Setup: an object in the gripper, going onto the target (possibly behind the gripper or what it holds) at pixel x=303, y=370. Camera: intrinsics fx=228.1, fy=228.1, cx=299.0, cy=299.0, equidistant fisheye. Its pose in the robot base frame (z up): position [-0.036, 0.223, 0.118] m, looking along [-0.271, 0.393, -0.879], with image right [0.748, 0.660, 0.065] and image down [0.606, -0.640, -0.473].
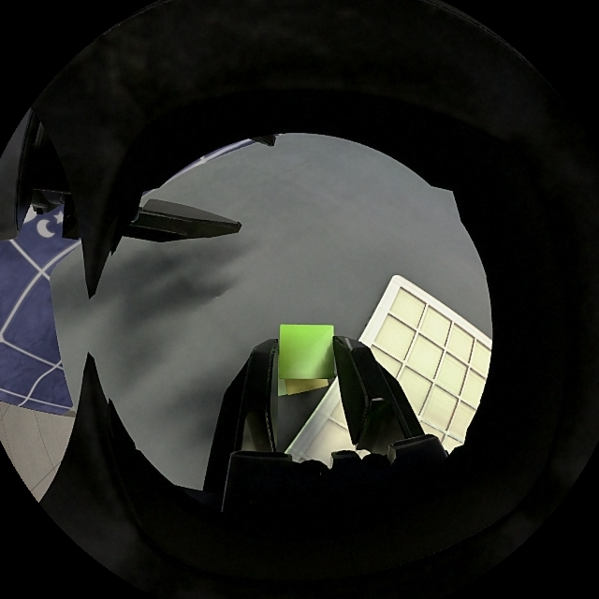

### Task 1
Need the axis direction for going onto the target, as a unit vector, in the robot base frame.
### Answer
[0.00, 0.00, -1.00]

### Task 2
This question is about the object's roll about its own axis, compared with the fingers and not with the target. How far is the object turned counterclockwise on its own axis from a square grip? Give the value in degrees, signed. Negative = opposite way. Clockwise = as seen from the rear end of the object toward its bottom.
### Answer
-1

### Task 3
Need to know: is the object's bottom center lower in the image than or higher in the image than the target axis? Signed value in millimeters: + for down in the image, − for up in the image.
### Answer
-2

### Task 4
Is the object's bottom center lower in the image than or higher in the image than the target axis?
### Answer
Higher

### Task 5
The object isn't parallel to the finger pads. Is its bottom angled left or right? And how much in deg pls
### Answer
Unclear from this view: probably between 28° left and 8° right. I'd look again from closer, or from another side.

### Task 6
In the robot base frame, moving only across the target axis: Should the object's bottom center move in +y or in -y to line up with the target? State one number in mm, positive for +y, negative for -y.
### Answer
-1

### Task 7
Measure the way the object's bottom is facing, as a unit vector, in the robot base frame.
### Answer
[-0.08, 0.12, -0.99]

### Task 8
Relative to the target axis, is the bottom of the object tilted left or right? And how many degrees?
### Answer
Hard to tell from this view: somewhere between 7° left and 22° right. I'd look again from closer, or from another side.

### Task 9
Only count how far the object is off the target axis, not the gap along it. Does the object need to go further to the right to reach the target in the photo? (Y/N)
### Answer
Y

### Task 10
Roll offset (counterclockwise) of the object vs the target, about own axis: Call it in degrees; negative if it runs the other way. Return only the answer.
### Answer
-13

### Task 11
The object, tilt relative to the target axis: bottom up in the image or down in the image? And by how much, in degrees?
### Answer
Can't tell exactly from this view: somewhere between 15° up and 13° down. I'd look again from closer, or from another side.

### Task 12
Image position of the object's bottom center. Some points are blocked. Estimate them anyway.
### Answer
(306, 352)

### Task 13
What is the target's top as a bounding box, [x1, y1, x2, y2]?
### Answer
[279, 346, 329, 394]

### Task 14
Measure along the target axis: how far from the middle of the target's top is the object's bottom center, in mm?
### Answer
Can't tell exactly from nearly end-on: about 29 to 45 mm. A side view would settle it.

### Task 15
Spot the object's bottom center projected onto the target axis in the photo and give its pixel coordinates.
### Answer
(310, 356)

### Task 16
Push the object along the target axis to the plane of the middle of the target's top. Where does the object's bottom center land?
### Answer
(301, 366)
